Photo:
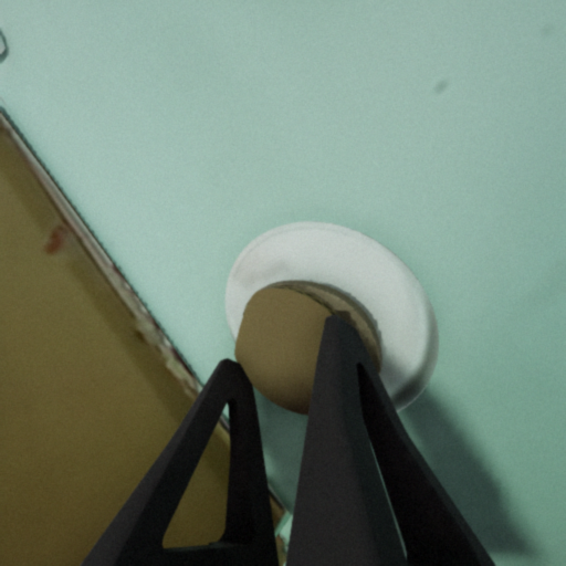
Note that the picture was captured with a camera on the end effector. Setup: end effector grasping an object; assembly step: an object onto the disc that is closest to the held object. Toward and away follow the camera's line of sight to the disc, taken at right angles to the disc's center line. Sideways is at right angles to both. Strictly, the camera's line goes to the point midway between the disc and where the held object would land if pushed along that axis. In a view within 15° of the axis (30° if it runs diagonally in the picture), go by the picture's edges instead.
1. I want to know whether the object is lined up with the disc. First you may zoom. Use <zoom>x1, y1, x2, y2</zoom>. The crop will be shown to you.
<zoom>120, 150, 400, 430</zoom>
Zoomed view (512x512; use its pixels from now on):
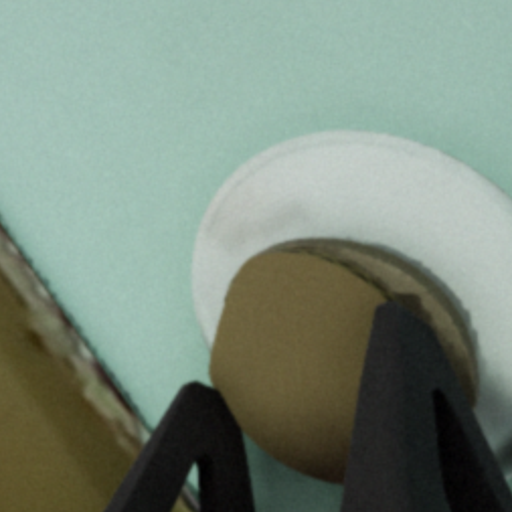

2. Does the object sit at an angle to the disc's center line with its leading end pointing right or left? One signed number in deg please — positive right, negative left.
0

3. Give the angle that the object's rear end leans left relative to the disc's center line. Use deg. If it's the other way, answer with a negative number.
0

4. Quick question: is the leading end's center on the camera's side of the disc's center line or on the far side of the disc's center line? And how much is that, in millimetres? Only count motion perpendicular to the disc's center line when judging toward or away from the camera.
3.3 mm to the far side

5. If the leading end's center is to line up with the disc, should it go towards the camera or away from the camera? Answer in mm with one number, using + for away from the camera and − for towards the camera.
-3.3
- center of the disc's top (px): (334, 365)
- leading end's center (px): (312, 368)
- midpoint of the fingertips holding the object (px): (294, 356)
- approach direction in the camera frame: [0.46, -0.33, 0.82]
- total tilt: 1°
